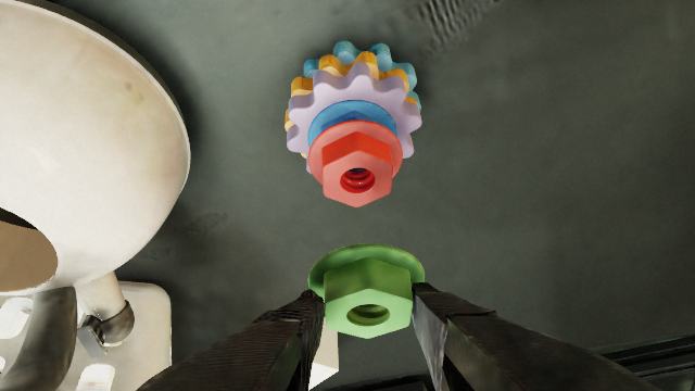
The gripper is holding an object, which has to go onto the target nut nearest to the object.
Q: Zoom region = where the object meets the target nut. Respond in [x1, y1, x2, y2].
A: [240, 100, 500, 360]
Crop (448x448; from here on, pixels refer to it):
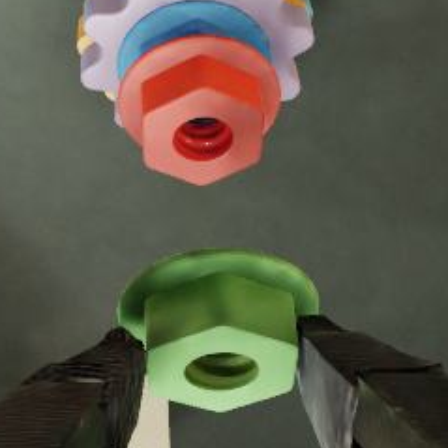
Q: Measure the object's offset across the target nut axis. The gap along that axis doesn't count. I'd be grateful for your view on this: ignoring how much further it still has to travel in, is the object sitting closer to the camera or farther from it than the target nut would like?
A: farther
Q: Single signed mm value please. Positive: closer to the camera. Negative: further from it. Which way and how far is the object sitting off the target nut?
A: -2
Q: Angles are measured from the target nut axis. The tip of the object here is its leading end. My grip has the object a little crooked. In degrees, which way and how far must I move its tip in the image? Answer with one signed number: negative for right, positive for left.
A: 2°
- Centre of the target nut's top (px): (203, 140)
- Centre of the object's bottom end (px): (217, 305)
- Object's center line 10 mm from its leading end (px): (220, 356)
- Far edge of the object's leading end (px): (222, 357)
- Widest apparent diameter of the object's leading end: 200 px
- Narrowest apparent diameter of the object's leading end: 113 px
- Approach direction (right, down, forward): [-0.05, -0.72, 0.69]
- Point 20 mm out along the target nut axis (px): (210, 215)
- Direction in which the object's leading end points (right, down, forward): [-0.02, -0.73, 0.68]
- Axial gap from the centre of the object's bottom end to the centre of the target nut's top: 39 mm
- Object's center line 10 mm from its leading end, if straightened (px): (222, 355)
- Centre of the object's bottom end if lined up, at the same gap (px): (217, 299)
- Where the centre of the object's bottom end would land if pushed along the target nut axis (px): (202, 147)
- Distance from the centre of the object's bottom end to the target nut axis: 2 mm
